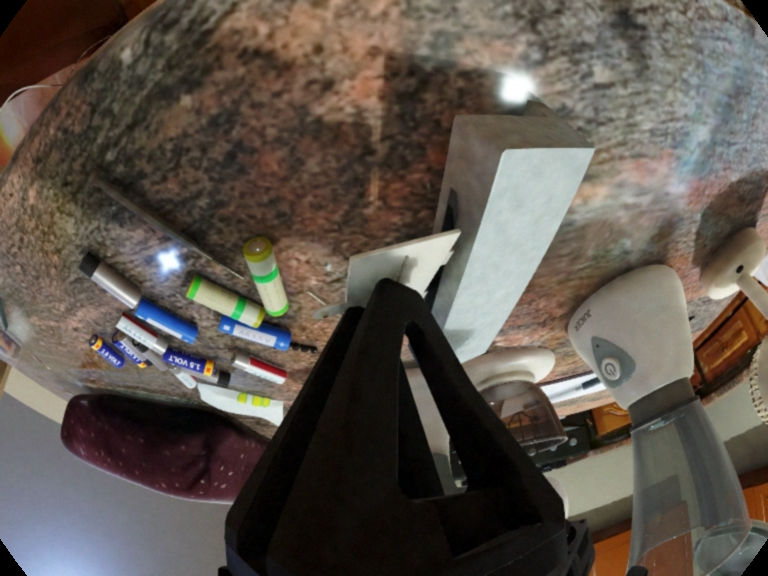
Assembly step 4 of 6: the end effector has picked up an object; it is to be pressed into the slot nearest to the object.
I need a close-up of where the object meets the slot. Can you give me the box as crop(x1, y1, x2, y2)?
crop(280, 140, 510, 370)
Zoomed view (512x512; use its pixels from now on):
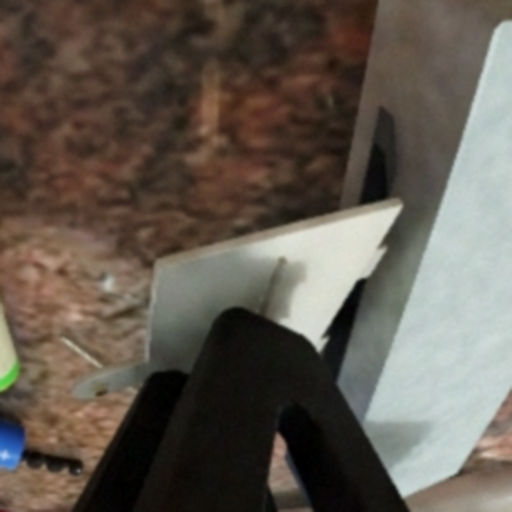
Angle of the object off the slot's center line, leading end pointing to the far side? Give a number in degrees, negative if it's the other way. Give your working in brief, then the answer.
If it were straight, the object would be seen about 64° from end-on
It's seen about 63° from end-on
Its back end leans 64 - 63 = 1° to the near side, so its leading end points to the far side
=> 1
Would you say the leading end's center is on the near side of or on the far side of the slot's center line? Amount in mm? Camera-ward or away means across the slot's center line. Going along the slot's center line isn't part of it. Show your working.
Leading end at [347, 307], slot at [347, 302]
Gap along the axis ≈ 1.5 mm
Pushed straight in, it lands at [355, 304]
Its miss has a component of 7.1 px to the near side
Scale that way ≈ 2.75 px/mm
Offset = 7.1 / 2.75 = 2.6 mm
=> 2.6 mm to the near side
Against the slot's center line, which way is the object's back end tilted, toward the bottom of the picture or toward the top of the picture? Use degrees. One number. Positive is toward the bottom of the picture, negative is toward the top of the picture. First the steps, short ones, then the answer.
Leading end at [347, 307]
30 mm back along its center line: [165, 363]
If it were straight, that would be at [164, 362]
The difference has a component of 1.3 px toward the bottom of the picture
At about 7.0 px/mm, that's 1.3 / 7.0 = 0.2 mm
Its back end leans asin(0.2 / 30) = 0° that way
=> 0
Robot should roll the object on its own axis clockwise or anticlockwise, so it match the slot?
anticlockwise
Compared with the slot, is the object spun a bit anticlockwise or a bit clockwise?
clockwise
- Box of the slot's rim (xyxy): [316, 144, 386, 404]
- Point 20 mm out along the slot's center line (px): [232, 337]
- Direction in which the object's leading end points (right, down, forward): [0.91, -0.28, 0.30]
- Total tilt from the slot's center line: 1°
